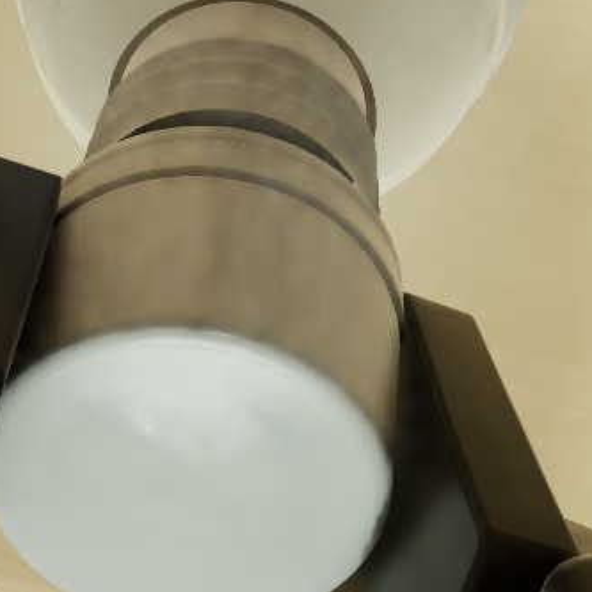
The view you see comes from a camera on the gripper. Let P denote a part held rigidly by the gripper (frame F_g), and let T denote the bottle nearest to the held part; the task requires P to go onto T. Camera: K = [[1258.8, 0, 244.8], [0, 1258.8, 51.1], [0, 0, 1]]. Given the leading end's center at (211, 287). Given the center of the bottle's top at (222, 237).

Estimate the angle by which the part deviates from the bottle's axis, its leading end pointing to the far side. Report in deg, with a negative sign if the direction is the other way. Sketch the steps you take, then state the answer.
Leading end at (211, 287)
20 mm back along its center line: (187, 458)
If it were straight, that would be at (184, 456)
The difference has a component of 1.8 px to the far side
At about 10.34 px/mm, that's 1.8 / 10.34 = 0.2 mm
Its tail end leans asin(0.2 / 20) = 1° that way, so its leading end points to the near side
Answer: -1

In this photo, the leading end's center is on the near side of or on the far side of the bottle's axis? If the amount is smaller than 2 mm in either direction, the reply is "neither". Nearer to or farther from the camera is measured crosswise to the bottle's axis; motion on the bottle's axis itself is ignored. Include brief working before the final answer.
Leading end at (211, 287), bottle at (222, 237)
Gap along the axis ≈ 0.5 mm
Pushed straight on, it lands at (211, 284)
Its miss has a component of 47.7 px to the far side
Scale that way ≈ 9.52 px/mm
Offset = 47.7 / 9.52 = 5.0 mm
Answer: far side

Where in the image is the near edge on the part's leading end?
(236, 126)

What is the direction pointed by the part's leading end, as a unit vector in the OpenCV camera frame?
[0.06, -0.45, 0.89]

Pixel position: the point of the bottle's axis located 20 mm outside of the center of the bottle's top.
(197, 399)

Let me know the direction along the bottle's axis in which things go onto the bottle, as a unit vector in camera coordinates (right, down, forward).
[0.07, -0.44, 0.89]
